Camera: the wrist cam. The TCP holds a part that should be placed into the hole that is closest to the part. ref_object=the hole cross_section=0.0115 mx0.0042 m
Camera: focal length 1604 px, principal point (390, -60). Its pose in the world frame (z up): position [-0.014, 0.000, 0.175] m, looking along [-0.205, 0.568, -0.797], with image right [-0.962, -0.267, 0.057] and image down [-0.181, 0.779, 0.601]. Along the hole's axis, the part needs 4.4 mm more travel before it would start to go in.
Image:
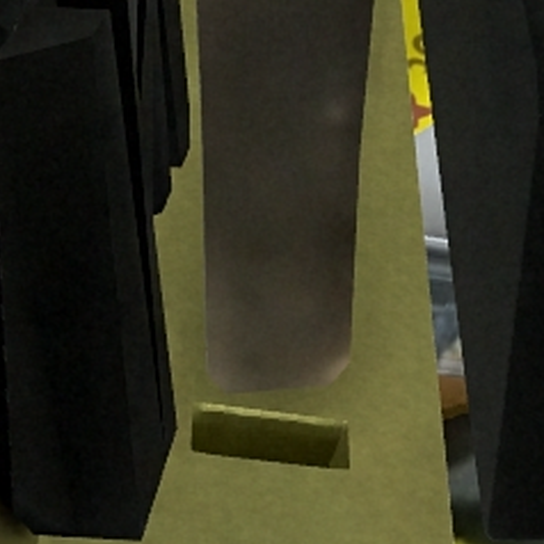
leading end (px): (276, 378)
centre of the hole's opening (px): (271, 436)
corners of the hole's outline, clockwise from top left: (192, 401), (347, 421), (349, 471), (190, 452)
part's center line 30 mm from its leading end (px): (284, 43)
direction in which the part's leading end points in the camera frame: [-0.06, 0.82, 0.56]
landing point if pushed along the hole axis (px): (263, 416)
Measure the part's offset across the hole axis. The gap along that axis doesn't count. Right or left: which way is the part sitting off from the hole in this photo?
left
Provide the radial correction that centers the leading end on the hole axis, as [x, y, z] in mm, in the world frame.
[-0.6, 0.0, 1.6]
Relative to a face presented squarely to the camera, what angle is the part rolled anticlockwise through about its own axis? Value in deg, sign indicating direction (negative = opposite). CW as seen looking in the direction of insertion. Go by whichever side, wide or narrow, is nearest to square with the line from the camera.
+6
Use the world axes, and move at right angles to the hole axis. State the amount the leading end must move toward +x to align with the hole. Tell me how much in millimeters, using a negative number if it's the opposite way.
-0.6
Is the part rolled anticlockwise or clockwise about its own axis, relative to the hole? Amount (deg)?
anticlockwise, 5°
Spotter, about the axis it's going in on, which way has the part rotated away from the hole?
Counterclockwise
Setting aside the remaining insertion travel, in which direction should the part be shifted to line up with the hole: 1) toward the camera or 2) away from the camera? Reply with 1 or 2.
1
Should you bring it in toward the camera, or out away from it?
In toward the camera
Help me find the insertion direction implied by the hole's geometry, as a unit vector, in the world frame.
[0.00, 1.00, 0.00]
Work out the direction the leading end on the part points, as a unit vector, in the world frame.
[-0.21, 0.98, 0.04]
